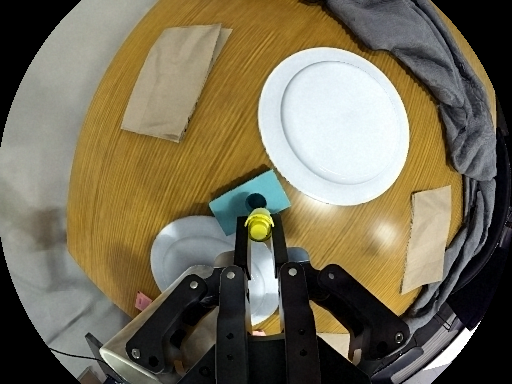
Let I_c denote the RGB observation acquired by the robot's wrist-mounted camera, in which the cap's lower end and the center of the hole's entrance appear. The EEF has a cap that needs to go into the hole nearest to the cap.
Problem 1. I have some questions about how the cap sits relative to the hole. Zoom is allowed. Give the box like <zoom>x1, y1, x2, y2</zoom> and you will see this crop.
<zoom>200, 170, 300, 270</zoom>
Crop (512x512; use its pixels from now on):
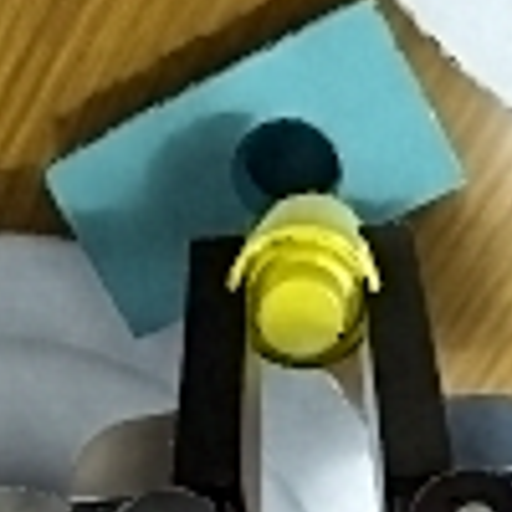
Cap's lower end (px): (311, 245)
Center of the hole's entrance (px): (286, 172)
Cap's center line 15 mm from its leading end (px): (306, 282)
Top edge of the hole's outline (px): (286, 118)
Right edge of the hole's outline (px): (341, 173)
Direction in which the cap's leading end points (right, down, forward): [0.07, -0.16, 0.98]
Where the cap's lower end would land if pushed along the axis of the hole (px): (321, 198)
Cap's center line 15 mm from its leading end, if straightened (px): (304, 280)
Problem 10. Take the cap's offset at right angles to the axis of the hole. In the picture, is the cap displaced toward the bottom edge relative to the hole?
Yes
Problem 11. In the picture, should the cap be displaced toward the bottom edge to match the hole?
No
